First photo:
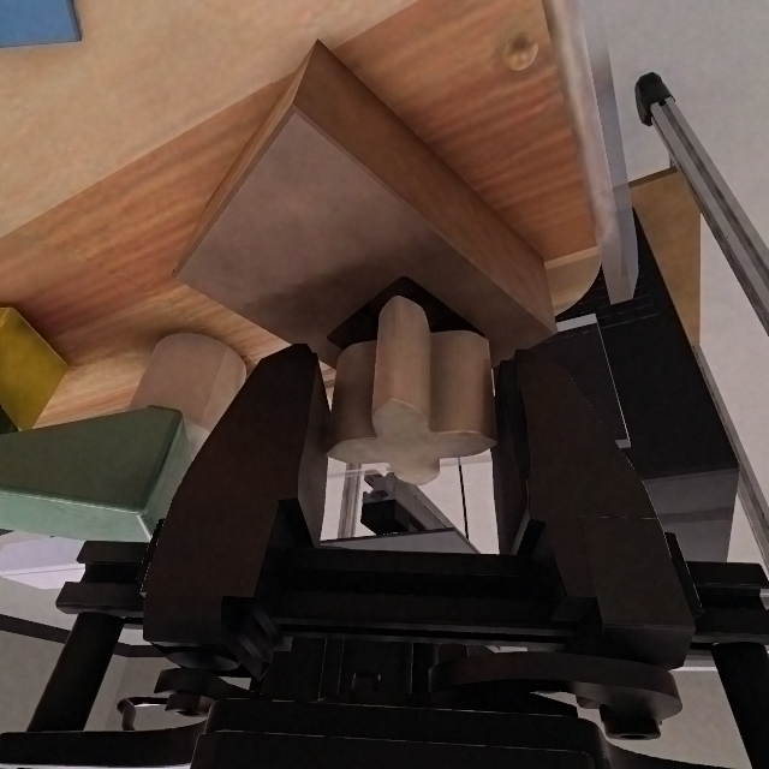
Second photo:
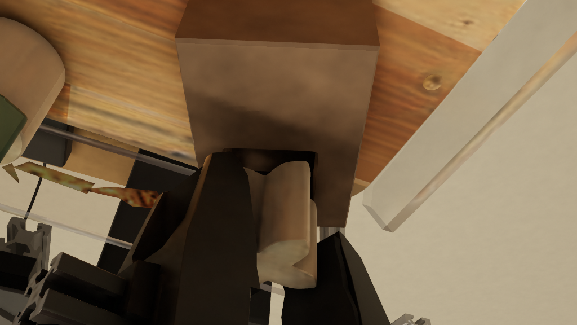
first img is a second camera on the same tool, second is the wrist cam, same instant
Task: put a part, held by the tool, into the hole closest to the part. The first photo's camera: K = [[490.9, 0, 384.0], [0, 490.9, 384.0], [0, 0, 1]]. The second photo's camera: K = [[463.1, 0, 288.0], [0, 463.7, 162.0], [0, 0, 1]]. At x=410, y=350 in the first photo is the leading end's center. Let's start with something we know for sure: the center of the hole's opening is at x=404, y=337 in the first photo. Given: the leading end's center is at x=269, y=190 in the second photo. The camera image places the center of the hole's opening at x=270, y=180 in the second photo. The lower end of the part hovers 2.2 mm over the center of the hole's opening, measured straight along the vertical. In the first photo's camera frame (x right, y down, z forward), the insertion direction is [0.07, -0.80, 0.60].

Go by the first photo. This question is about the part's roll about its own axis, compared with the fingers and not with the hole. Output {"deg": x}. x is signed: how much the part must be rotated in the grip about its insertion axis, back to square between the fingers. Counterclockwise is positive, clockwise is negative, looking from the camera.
{"deg": 35}
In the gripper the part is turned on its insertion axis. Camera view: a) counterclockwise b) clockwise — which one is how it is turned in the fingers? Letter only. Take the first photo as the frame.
b
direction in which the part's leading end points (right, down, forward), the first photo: [0.05, -0.81, 0.58]
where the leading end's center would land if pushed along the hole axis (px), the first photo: x=411, y=342
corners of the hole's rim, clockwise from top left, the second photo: x=221, y=147, x=319, y=151, x=313, y=209, x=228, y=205
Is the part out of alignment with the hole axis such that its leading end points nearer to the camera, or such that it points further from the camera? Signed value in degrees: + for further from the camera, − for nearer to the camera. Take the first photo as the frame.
-1
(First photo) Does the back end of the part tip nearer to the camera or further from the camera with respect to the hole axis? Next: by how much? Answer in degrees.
further, 1°
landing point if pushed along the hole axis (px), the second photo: x=270, y=185
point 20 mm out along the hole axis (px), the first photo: x=400, y=413
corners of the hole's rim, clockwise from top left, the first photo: x=323, y=338, x=403, y=273, x=488, y=337, x=405, y=387
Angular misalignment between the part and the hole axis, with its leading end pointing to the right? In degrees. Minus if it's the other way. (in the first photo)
-1
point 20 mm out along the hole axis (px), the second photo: x=265, y=239
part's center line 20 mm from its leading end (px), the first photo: x=408, y=429
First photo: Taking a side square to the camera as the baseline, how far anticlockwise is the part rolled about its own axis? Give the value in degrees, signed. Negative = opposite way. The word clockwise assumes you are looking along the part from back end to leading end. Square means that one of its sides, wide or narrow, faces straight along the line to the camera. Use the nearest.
-34
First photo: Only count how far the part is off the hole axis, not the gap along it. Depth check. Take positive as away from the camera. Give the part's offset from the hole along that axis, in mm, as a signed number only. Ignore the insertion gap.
+1.5
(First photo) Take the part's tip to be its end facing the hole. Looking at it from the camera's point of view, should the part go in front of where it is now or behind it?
front
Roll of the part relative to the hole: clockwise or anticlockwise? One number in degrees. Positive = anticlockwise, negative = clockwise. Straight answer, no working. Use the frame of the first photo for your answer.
9
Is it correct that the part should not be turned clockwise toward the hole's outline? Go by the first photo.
No
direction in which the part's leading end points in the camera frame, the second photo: [0.04, -0.74, 0.67]
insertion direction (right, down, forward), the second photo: [0.04, -0.73, 0.69]
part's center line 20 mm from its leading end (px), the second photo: x=264, y=252
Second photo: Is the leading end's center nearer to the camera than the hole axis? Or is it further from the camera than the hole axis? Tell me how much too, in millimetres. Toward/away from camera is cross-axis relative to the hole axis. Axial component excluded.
further, 2.1 mm
